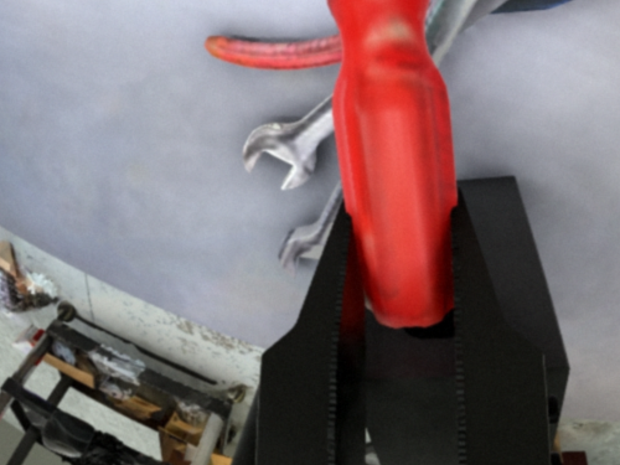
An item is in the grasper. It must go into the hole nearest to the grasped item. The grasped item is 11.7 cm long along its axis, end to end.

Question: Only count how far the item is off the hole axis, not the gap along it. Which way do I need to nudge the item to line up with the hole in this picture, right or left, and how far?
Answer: Right, 6 mm
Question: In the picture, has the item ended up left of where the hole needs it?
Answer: Yes
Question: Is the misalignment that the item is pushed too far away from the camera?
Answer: No
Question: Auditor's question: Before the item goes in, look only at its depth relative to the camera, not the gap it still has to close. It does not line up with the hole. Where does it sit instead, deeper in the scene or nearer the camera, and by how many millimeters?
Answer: Nearer the camera, 13 mm
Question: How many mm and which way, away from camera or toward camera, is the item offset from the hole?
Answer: 13 mm toward the camera.
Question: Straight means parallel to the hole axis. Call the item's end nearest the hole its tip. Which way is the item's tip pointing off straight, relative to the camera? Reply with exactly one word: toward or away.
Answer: toward
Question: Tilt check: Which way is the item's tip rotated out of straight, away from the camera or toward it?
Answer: The tip is rotated 13° toward the camera.
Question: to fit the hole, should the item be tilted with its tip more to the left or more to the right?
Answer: right
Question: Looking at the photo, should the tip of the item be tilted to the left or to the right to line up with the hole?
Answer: To the right.
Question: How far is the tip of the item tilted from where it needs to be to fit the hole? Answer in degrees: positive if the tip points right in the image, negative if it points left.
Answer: -2°
